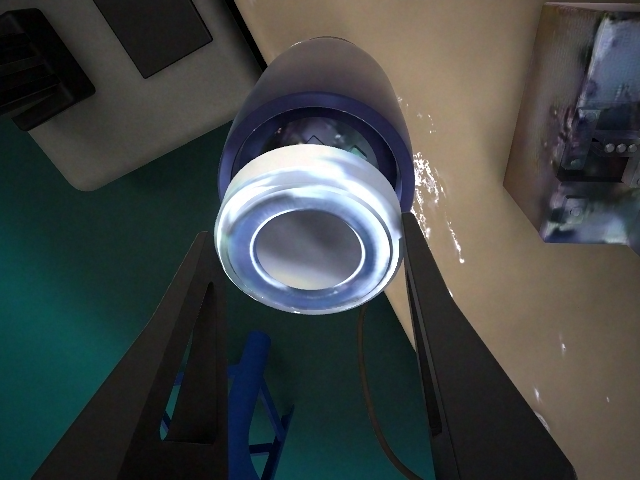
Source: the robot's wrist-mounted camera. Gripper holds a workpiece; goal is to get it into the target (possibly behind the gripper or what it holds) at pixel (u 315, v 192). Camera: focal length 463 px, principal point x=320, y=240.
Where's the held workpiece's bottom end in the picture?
x=311, y=224
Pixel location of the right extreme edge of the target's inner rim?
x=400, y=202
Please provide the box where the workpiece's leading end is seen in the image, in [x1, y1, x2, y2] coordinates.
[222, 144, 401, 287]
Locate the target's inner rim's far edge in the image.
x=307, y=263
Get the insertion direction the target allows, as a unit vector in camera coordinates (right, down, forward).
[0.04, -0.50, 0.87]
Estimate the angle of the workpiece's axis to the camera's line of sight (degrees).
38
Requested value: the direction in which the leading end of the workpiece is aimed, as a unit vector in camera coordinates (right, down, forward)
[0.04, -0.64, 0.77]
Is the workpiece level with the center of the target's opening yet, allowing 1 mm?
No
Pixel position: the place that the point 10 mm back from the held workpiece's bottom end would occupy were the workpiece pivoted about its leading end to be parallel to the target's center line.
x=309, y=239
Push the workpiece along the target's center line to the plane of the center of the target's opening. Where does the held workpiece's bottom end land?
x=313, y=202
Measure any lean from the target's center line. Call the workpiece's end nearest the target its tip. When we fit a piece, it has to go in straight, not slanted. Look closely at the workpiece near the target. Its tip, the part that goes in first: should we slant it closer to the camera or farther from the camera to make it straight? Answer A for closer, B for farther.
B
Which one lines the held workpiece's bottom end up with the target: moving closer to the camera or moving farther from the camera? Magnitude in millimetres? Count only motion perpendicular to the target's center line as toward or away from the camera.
3.9 mm closer
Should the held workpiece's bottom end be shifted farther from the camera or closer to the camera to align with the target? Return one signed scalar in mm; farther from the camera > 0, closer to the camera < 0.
-3.9
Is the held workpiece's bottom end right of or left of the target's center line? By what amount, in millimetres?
0.3 mm left
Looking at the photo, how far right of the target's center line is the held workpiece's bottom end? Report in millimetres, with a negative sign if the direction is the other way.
-0.3
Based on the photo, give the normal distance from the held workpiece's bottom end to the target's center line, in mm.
3.9
